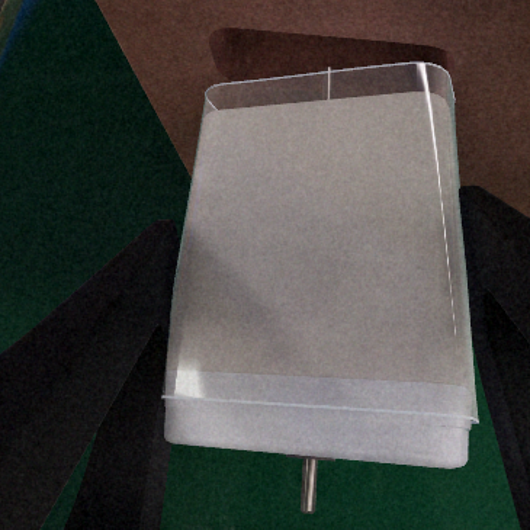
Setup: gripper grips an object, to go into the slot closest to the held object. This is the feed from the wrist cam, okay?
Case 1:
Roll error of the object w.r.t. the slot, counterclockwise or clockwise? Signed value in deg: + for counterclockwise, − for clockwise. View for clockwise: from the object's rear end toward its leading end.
15
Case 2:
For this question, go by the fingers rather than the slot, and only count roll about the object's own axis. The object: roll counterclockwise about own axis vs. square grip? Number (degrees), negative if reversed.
16
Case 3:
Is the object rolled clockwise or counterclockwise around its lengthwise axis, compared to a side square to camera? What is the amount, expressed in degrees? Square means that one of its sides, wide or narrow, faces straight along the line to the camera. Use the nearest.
18° counterclockwise
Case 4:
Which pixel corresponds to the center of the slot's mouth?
[328, 66]
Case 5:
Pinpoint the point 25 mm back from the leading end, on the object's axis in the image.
[322, 205]
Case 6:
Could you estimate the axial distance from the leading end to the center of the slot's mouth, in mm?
0.5
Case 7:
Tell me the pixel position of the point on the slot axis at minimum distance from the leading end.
[328, 69]
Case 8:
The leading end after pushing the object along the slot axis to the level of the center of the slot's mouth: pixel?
[329, 66]
